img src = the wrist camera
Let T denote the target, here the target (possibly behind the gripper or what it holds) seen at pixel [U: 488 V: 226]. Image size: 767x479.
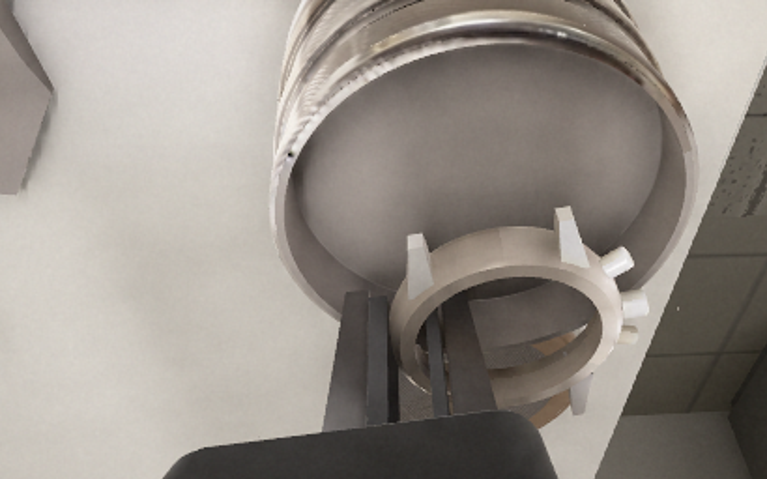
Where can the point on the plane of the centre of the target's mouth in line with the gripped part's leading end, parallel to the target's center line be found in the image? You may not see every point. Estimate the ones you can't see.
(501, 298)
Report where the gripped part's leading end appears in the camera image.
(502, 306)
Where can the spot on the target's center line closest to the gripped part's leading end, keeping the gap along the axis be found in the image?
(489, 234)
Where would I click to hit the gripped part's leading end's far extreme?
(514, 371)
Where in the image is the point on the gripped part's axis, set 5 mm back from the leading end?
(506, 327)
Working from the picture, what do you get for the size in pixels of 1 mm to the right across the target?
6.2
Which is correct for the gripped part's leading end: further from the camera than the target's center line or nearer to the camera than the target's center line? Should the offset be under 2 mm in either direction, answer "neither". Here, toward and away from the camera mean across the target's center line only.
Further
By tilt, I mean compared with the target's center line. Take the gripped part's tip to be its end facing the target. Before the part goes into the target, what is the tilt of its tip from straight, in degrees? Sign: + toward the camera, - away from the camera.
-2°
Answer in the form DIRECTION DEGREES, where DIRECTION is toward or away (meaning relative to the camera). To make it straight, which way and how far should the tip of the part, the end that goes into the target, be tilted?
toward 2
